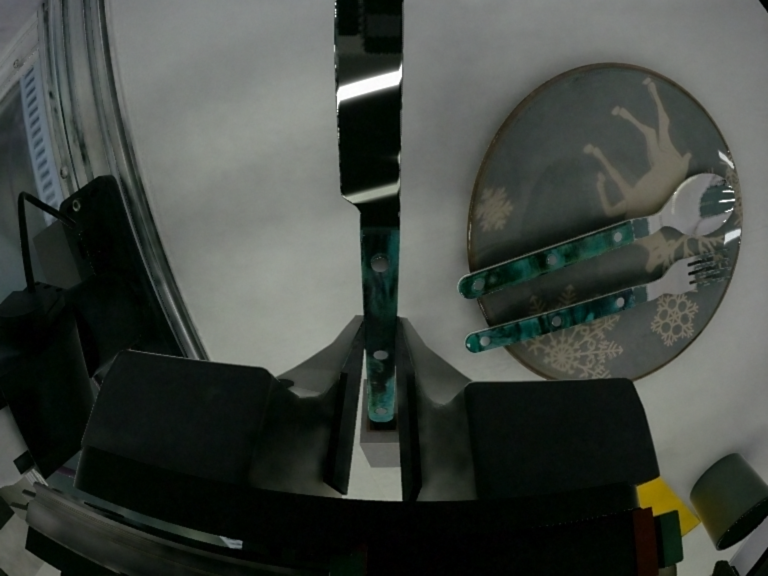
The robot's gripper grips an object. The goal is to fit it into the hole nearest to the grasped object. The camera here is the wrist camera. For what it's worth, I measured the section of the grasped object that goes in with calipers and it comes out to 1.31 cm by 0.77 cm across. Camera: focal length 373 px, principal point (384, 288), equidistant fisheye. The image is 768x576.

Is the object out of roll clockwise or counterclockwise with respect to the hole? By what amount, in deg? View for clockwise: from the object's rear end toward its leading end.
1 deg counterclockwise
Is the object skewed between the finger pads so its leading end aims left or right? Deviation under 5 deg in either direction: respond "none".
none
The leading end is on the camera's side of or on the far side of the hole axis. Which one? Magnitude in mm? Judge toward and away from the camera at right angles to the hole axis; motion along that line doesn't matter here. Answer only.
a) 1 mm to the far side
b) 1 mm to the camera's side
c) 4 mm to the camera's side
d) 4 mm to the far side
a
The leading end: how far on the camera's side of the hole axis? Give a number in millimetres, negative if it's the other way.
-1
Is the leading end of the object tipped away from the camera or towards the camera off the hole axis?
towards
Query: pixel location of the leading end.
(381, 416)
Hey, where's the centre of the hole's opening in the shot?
(383, 422)
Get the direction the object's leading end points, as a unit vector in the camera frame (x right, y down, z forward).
[0.00, 0.75, 0.66]
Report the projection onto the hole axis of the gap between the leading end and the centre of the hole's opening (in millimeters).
5
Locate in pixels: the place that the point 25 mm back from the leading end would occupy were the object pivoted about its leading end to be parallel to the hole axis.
(375, 394)
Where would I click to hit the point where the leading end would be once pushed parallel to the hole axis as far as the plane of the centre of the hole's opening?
(382, 420)
